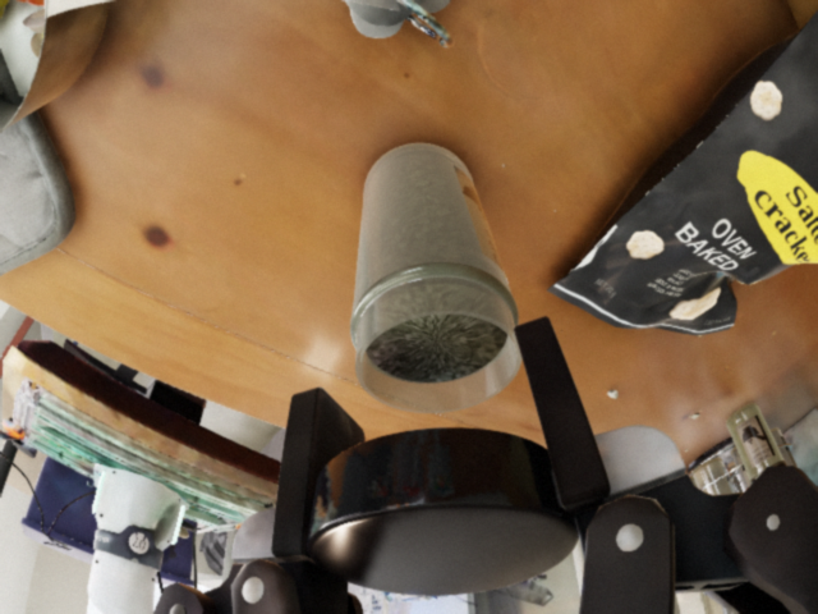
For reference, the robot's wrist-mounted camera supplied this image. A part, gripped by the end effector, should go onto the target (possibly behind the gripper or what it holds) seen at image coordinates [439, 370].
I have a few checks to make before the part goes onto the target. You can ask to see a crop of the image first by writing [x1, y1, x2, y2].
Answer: [230, 184, 660, 614]
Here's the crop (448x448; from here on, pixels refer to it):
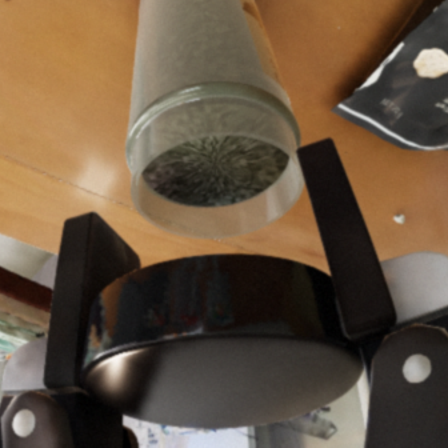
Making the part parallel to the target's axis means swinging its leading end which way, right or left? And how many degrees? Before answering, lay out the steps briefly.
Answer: Leading end at [220, 330]
10 mm back along its center line: [222, 382]
If it were straight, that would be at [225, 385]
The difference has a component of 2.6 px left
At about 6.25 px/mm, that's 2.6 / 6.25 = 0.4 mm
Its back end leans asin(0.4 / 10) = 2° that way, so its leading end points right
=> left, 2 degrees
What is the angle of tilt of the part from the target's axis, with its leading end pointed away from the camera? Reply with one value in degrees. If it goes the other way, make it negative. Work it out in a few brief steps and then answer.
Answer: If it were straight, the part would be seen about 71° from end-on
It's seen about 62° from end-on
Its back end leans 71 - 62 = 9° towards the camera, so its leading end points away from the camera
=> 9
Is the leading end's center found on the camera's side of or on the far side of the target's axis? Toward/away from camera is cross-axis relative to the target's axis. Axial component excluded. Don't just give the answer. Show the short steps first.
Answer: Leading end at [220, 330], target at [218, 193]
Gap along the axis ≈ 34.6 mm
Pushed straight on, it lands at [206, 176]
Its miss has a component of 18.2 px towards the camera
Scale that way ≈ 2.76 px/mm
Offset = 18.2 / 2.76 = 6.6 mm
=> camera's side
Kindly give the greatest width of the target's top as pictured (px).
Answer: 175 px
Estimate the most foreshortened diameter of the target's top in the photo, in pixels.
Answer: 106 px
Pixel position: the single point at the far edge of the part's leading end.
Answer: [225, 376]
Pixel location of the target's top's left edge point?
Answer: [131, 202]
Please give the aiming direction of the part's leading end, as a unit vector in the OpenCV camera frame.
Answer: [0.02, -0.58, 0.82]
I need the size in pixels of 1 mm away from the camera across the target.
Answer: 2.6
